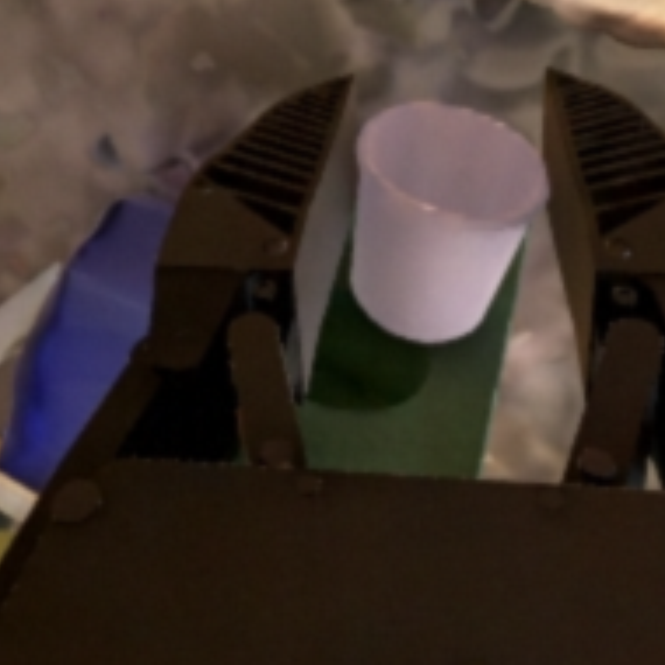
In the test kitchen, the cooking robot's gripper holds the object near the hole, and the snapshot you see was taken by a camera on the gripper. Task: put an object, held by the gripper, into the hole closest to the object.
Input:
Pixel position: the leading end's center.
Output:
[416, 293]
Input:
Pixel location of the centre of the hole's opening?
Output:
[341, 343]
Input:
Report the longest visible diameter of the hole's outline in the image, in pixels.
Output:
183 px
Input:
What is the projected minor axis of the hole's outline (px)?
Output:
117 px
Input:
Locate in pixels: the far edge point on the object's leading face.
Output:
[426, 251]
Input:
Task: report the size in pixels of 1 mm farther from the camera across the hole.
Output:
3.1
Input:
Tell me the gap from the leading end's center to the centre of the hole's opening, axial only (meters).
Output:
0.0040 m
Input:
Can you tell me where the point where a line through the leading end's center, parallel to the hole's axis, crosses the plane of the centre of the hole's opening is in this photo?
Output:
[412, 309]
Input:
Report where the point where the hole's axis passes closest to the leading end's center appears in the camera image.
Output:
[345, 327]
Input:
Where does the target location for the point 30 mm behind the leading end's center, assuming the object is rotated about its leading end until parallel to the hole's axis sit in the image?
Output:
[448, 176]
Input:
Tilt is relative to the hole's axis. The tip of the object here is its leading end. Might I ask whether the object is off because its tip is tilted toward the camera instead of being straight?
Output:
No
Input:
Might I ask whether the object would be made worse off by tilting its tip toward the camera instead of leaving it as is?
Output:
No
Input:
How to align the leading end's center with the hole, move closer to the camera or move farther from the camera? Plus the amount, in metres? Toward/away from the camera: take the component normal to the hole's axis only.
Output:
closer, 0.0187 m
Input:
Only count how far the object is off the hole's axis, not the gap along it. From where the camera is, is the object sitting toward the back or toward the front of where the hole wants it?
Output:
back
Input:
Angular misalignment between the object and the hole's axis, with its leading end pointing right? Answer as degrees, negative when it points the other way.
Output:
0.0
